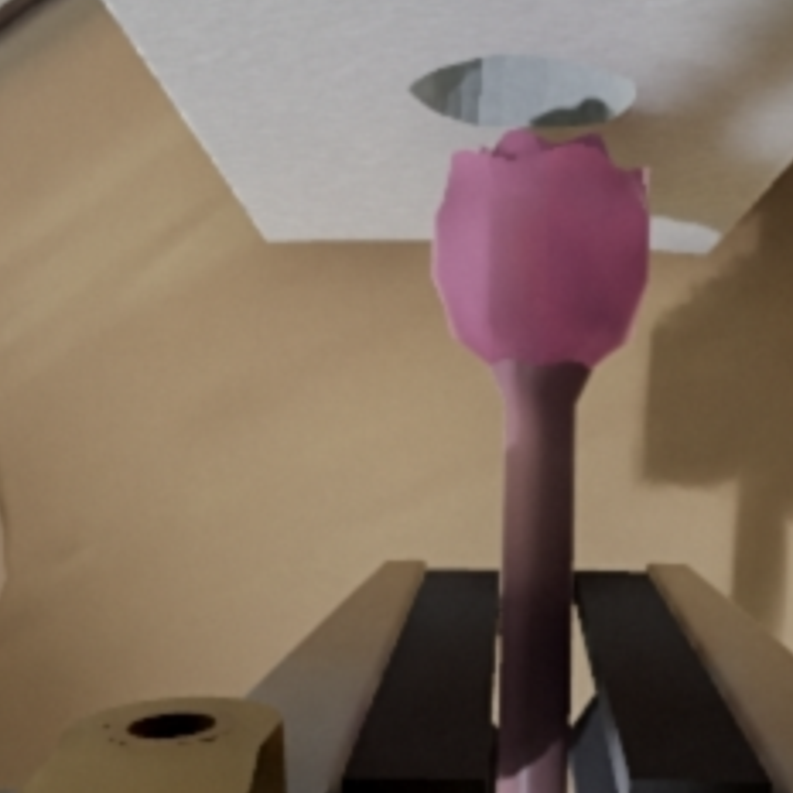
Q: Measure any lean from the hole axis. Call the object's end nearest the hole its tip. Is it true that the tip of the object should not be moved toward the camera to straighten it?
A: Yes
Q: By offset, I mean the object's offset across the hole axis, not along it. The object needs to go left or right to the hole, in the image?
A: Left
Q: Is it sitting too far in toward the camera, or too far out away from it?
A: Too far out away from it
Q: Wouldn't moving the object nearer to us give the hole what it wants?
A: Yes
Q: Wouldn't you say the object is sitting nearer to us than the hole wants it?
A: No
